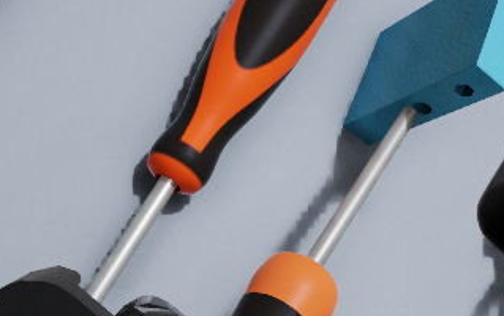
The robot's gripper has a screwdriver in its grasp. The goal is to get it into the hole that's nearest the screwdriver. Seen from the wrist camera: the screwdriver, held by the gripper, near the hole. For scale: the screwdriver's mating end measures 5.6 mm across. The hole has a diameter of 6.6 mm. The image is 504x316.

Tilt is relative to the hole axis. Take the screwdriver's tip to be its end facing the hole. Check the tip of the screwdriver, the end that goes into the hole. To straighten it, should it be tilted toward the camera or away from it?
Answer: Toward the camera
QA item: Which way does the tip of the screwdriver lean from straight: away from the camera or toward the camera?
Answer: The tip leans 13.6° away from the camera.
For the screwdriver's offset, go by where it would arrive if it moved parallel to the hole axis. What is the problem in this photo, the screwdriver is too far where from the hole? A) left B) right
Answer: A
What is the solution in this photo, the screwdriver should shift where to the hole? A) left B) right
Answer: B
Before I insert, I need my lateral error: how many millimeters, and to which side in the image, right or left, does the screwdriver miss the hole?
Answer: 3.2 mm, left
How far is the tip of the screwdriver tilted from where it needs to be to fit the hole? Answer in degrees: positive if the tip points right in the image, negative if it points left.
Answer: +8.6°
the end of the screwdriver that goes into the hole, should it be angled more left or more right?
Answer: left
